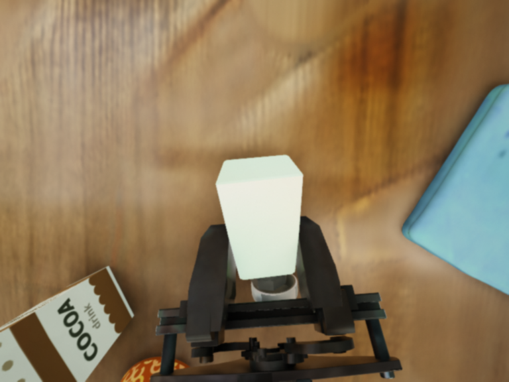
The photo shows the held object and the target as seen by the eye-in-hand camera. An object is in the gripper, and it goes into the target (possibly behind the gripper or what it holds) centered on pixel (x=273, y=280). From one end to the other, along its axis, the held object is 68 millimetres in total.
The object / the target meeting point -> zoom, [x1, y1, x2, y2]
[170, 110, 380, 320]
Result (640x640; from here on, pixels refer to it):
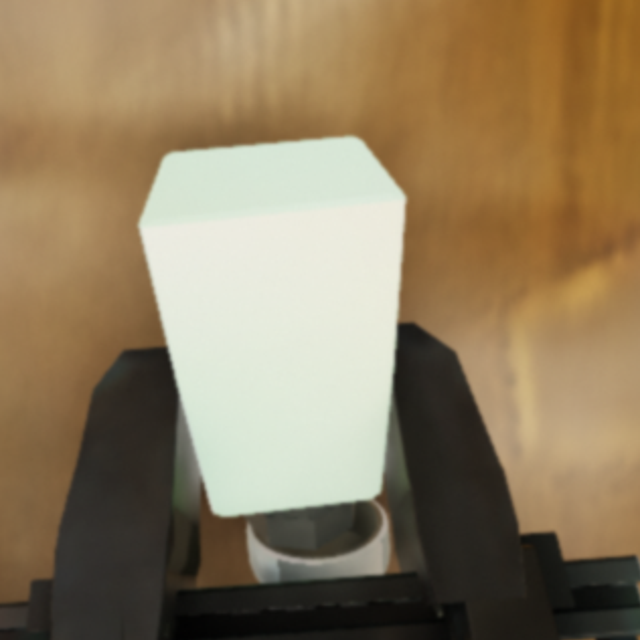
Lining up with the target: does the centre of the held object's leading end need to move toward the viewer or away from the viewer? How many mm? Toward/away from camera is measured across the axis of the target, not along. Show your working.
Leading end at [300, 505], target at [316, 519]
Gap along the axis ≈ 3.4 mm
Pushed straight in, it lands at [301, 521]
Its miss has a component of 1.2 px toward the viewer
Scale that way ≈ 2.82 px/mm
Offset = 1.2 / 2.82 = 0.4 mm
So: 0.4 mm away
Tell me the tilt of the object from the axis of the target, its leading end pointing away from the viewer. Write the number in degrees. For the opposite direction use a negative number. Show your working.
If it were straight, the object would be seen about 60° from end-on
It's seen about 46° from end-on
Its back end leans 60 - 46 = 14° toward the viewer, so its leading end points away from the viewer
So: 14
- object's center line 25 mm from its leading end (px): [291, 399]
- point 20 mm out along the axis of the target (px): [309, 422]
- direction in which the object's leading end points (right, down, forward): [0.09, 0.91, 0.40]
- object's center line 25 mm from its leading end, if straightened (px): [290, 382]
